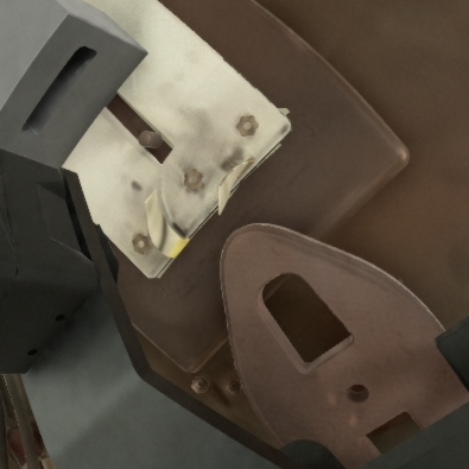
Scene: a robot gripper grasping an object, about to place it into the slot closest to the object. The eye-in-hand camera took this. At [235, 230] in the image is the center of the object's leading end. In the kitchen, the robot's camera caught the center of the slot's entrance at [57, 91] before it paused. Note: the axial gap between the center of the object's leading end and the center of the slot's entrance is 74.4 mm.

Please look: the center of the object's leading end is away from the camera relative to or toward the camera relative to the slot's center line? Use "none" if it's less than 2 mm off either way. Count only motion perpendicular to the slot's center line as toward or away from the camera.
Away
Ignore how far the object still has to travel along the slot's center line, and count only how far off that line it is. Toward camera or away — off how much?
18.7 mm away from the camera.
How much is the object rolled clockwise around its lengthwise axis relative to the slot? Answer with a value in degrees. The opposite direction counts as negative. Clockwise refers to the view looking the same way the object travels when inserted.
1
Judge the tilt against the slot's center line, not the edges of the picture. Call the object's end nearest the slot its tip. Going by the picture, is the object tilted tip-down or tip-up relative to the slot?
tip-up
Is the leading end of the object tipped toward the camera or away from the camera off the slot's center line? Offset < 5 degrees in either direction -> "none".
none
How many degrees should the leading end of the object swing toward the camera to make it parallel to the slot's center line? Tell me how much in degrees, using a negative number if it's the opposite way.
-4
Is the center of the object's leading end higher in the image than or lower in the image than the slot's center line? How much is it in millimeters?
Higher, 9.5 mm
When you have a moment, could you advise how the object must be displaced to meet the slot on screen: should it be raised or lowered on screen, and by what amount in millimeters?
Lowered, 9.5 mm
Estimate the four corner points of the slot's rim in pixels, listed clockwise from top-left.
[80, 44], [98, 51], [38, 134], [18, 133]
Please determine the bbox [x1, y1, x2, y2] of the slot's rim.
[18, 44, 98, 134]
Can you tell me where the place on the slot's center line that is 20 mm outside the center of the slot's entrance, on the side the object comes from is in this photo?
[91, 127]
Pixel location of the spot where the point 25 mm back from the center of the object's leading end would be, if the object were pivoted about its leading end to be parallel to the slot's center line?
[289, 284]
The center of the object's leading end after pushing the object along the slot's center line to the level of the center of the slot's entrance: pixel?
[97, 91]
